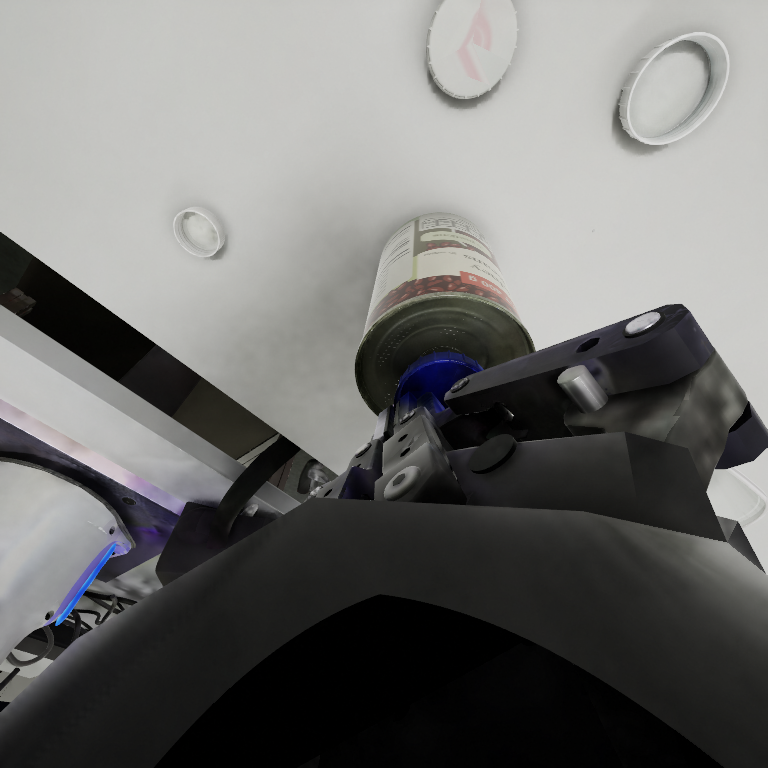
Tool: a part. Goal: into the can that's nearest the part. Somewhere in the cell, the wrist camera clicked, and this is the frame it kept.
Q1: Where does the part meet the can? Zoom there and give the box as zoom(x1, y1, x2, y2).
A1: zoom(300, 220, 600, 520)
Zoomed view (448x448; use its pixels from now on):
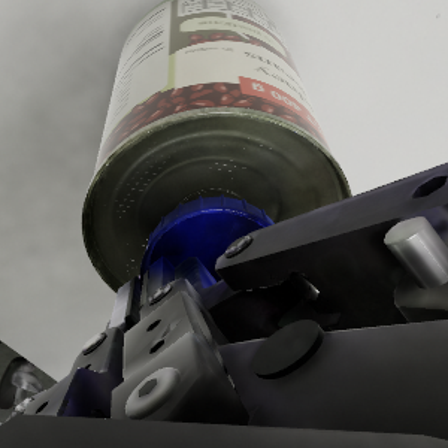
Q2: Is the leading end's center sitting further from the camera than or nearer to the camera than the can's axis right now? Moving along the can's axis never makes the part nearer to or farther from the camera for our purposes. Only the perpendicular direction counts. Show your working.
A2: Leading end at (215, 260), can at (214, 235)
Gap along the axis ≈ 6.4 mm
Pushed straight in, it lands at (214, 245)
Its miss has a component of 10.7 px further from the camera
Scale that way ≈ 2.76 px/mm
Offset = 10.7 / 2.76 = 3.9 mm
=> further
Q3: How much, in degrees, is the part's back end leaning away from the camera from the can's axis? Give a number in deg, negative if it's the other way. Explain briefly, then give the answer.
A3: Leading end at (215, 260)
10 mm back along its center line: (216, 277)
If it were straight, that would be at (216, 285)
The difference has a component of 7.0 px nearer to the camera
At about 2.82 px/mm, that's 7.0 / 2.82 = 2.5 mm
Its back end leans asin(2.5 / 10) = 14° that way, so its leading end points further from the camera
=> -14
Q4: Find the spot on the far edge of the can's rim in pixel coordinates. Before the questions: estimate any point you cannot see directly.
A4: (220, 324)
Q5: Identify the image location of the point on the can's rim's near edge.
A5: (205, 115)
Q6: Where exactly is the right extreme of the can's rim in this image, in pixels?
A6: (350, 225)
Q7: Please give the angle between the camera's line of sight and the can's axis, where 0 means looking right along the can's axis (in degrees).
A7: 38
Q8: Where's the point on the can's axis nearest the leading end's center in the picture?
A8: (215, 249)
